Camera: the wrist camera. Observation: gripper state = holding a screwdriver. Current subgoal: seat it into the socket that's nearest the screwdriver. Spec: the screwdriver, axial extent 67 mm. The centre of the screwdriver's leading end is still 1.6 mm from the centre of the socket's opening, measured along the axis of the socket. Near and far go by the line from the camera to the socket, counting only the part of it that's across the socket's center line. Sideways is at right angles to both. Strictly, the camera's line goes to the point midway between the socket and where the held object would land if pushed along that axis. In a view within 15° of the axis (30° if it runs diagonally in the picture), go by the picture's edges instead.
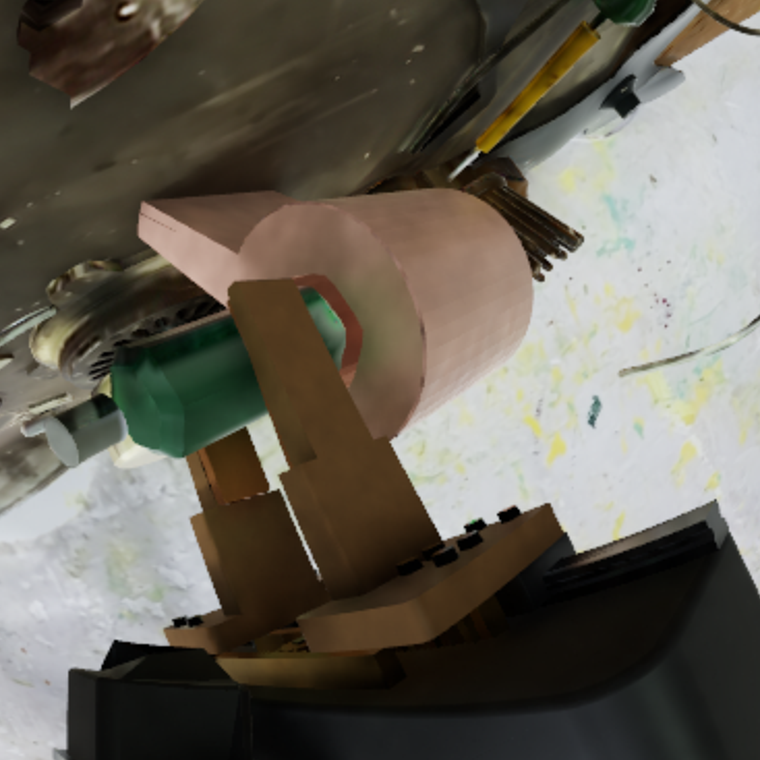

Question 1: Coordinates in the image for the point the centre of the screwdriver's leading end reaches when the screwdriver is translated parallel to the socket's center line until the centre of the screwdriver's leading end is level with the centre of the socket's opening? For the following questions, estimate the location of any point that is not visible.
(319, 328)
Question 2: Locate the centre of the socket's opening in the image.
(312, 333)
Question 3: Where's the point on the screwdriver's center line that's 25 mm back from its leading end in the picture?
(235, 365)
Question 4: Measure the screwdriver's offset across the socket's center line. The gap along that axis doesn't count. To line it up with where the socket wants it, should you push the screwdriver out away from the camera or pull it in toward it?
Push out
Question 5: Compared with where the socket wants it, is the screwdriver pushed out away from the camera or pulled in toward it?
Pulled in
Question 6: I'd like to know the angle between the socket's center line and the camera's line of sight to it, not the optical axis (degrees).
46
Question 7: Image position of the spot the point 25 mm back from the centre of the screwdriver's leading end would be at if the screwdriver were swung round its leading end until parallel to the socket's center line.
(231, 357)
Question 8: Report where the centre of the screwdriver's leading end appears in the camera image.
(314, 330)
